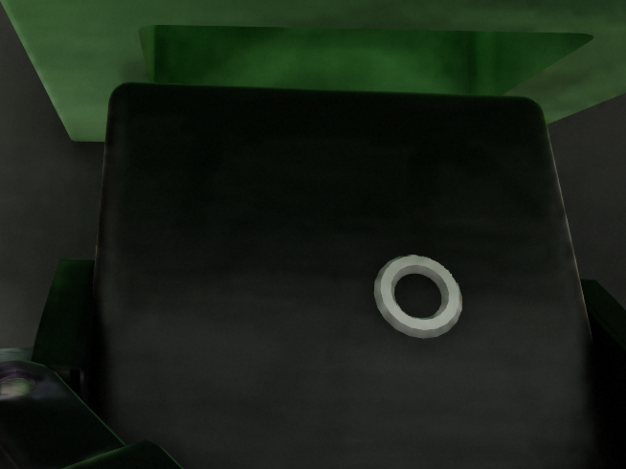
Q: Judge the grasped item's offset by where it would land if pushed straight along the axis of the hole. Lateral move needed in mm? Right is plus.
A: 6.4 mm

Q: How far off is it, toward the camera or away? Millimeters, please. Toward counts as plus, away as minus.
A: -4.0 mm

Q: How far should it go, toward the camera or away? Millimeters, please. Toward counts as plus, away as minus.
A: +4.0 mm

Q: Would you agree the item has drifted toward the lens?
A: No

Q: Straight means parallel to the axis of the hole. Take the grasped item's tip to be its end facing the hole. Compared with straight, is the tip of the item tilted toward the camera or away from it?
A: The tip is tilted 23° away from the camera.

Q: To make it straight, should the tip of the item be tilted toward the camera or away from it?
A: The tip should be tilted 23° toward the camera.

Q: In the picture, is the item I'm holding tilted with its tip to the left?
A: Yes
